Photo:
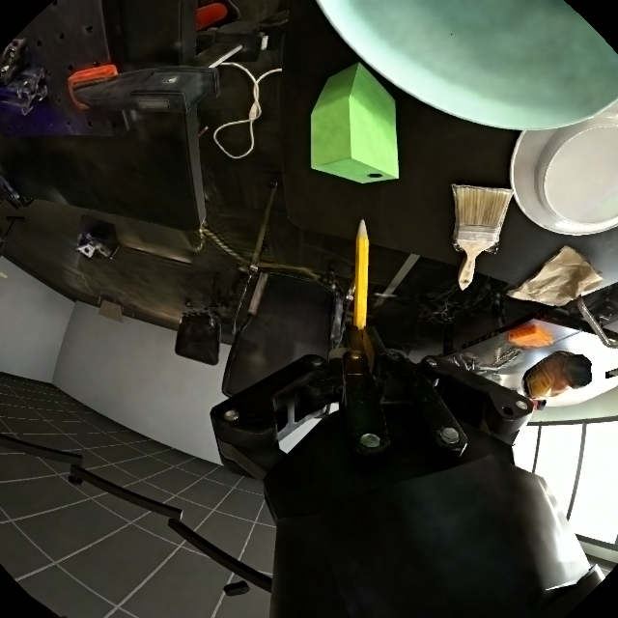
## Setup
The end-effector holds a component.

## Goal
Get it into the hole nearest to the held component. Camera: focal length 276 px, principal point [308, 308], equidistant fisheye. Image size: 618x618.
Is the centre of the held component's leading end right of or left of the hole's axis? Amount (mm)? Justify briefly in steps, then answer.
Leading end at [362, 216], hole at [374, 175]
Gap along the axis ≈ 26.1 mm
Pushed straight in, it lands at [361, 175]
Its miss has a component of 13.0 px left
Scale that way ≈ 1.61 px/mm
Offset = 13.0 / 1.61 = 8.1 mm
Answer: 8.1 mm left

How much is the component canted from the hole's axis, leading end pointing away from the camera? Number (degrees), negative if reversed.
5

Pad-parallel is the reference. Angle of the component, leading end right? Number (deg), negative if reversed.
-1
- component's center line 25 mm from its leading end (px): [361, 256]
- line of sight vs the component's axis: 78 degrees
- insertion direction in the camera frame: [0.00, -0.98, -0.21]
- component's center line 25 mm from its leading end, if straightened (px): [362, 256]
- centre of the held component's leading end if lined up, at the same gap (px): [375, 216]
